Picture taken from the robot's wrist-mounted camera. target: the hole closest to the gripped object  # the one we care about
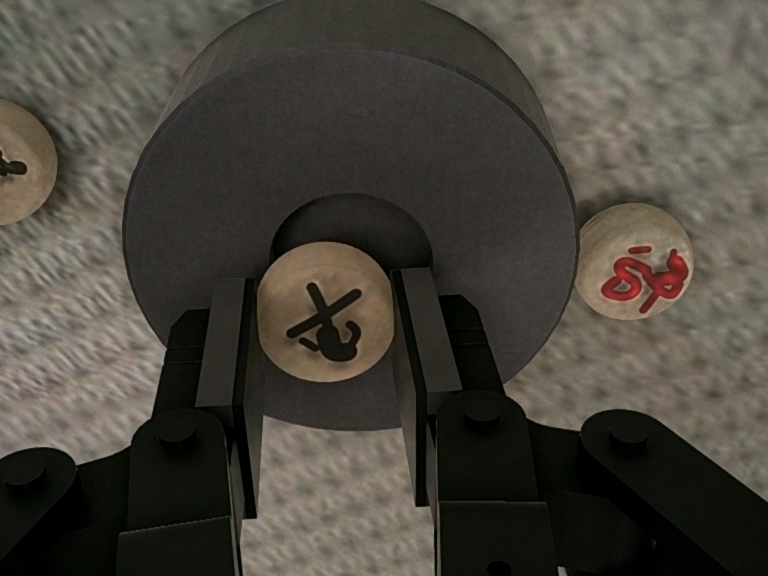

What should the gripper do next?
Tilt the gripped object's tail end 4.8° to the left and 2.9° away from the viewer, pivoting on its leading end. Move the gripped object 4.3 mm to the right and 4.5 mm toward the viewer. Then slide it straight in.
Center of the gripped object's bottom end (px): [324, 296]
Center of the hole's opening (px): [351, 265]
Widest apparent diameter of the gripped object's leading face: 132 px
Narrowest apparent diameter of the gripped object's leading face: 111 px
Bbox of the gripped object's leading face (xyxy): [258, 238, 390, 350]
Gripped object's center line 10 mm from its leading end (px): [326, 327]
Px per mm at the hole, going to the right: 5.5
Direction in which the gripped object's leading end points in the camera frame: [-0.08, -0.52, 0.85]
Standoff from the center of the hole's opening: 4.1 mm
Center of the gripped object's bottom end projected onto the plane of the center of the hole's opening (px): [325, 283]
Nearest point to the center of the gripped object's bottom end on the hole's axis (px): [350, 277]
